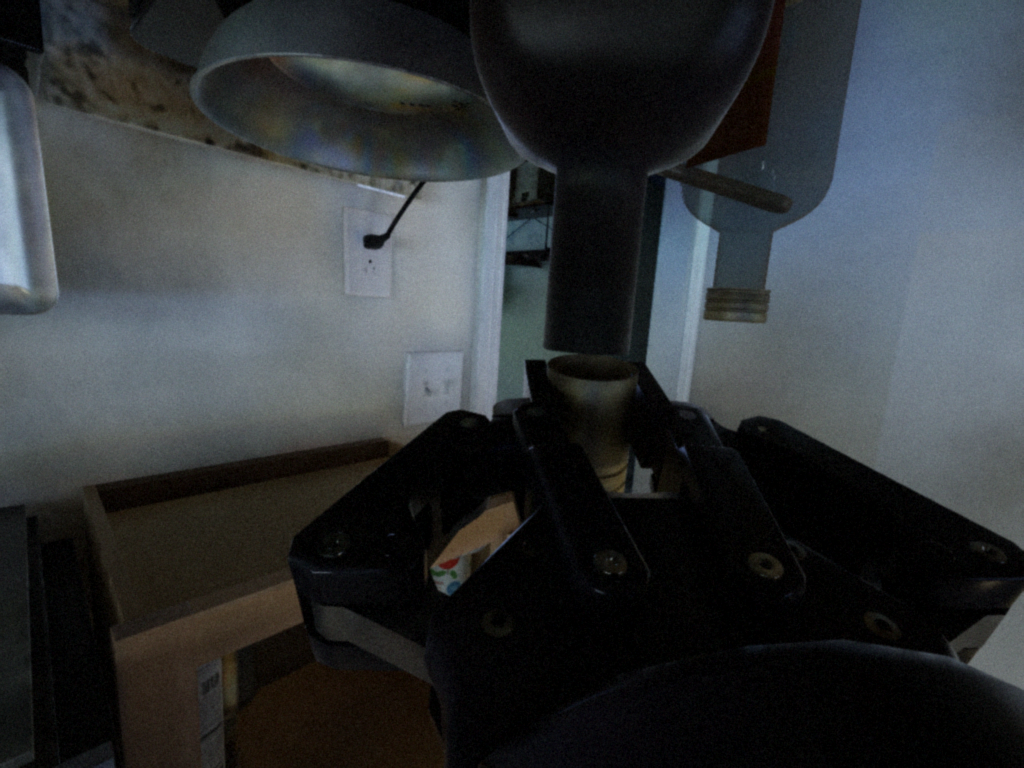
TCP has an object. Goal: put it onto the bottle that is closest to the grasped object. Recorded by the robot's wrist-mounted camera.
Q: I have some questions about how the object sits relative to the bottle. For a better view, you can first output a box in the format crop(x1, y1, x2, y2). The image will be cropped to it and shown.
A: crop(510, 330, 700, 520)
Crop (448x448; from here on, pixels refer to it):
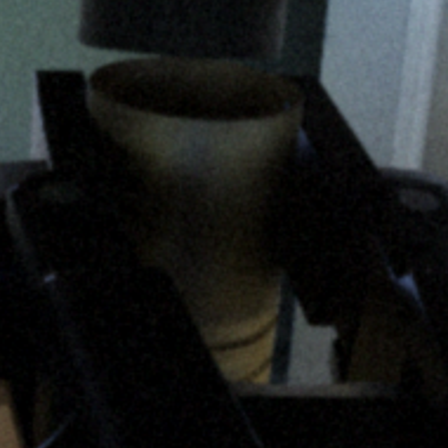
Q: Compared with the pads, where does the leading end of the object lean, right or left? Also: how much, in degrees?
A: 0 deg
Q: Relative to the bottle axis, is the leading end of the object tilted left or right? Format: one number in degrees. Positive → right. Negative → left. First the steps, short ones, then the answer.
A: Leading end at [194, 85]
20 mm back along its center line: [181, 215]
If it were straight, that would be at [181, 223]
The difference has a component of 0.9 px left
At about 6.98 px/mm, that's 0.9 / 6.98 = 0.1 mm
Its rear end leans asin(0.1 / 20) = 0° that way
Answer: 0
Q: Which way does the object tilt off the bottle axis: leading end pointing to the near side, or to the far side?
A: Near side
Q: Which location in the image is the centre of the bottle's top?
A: [177, 49]
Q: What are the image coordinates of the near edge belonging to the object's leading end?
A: [192, 118]
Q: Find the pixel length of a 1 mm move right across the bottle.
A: 7.1
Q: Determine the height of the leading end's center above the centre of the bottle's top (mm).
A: 4.7
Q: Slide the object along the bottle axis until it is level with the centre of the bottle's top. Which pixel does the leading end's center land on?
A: [197, 52]
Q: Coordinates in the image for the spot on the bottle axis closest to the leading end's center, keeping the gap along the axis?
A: [174, 81]
